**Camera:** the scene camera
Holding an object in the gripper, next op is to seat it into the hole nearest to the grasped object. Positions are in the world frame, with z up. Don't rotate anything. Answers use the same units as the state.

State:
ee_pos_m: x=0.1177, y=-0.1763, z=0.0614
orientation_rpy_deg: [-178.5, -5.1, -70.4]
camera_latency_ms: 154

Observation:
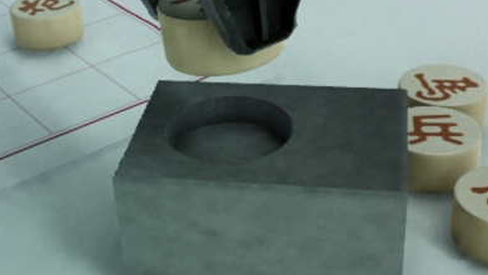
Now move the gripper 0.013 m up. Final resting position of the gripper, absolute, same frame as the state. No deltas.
x=0.1177, y=-0.1763, z=0.0744

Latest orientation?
[-178.5, -5.1, -70.4]

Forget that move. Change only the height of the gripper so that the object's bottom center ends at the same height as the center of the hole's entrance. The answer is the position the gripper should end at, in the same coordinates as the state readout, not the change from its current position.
x=0.1177, y=-0.1763, z=0.0375
